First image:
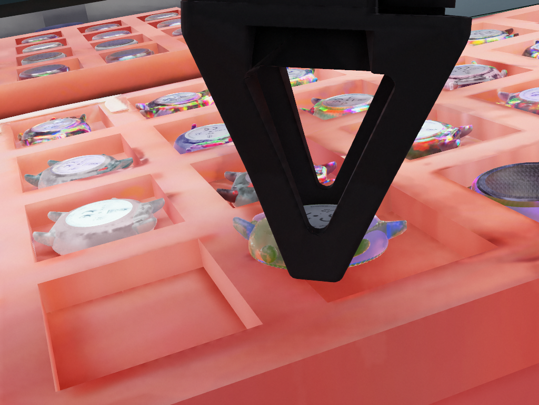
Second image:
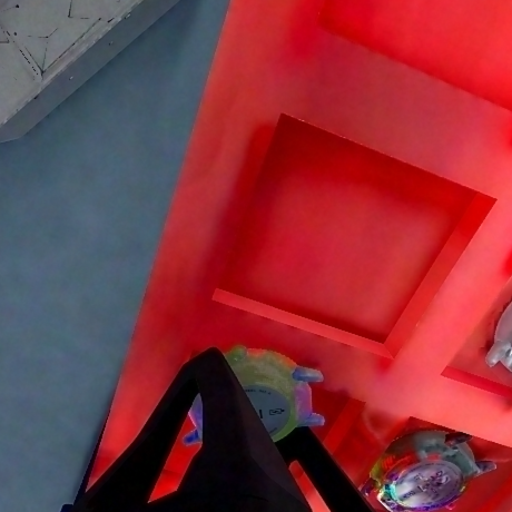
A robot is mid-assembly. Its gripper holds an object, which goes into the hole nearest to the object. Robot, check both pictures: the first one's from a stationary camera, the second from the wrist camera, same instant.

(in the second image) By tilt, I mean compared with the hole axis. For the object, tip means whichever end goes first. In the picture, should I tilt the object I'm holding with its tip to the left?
No
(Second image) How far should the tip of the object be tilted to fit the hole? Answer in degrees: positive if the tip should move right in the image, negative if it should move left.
+2°
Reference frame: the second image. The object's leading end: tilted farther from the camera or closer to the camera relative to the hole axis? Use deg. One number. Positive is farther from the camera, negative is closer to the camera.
-8
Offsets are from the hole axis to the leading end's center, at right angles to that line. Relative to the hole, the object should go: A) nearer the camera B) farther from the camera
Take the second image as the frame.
B
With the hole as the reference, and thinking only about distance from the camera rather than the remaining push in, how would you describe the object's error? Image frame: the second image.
Closer to the camera than the target
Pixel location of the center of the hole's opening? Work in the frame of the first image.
(363, 234)
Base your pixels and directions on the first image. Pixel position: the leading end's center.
(318, 250)
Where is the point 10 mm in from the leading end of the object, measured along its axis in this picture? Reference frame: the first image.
(316, 219)
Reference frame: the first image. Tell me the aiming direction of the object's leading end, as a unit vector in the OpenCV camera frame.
[0.06, 0.97, 0.25]
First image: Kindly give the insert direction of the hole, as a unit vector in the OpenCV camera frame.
[0.14, 0.92, 0.37]
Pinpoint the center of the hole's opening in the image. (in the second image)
(251, 435)
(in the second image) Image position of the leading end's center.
(246, 393)
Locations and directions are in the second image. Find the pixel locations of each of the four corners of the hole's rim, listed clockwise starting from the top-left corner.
(192, 348), (367, 402), (299, 506), (148, 465)
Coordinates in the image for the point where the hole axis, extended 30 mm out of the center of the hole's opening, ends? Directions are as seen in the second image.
(257, 493)
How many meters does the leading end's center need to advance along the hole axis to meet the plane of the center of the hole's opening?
0.0048 m
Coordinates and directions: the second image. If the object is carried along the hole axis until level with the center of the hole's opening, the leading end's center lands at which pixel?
(245, 386)
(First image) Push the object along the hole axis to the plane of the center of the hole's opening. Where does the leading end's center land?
(320, 264)
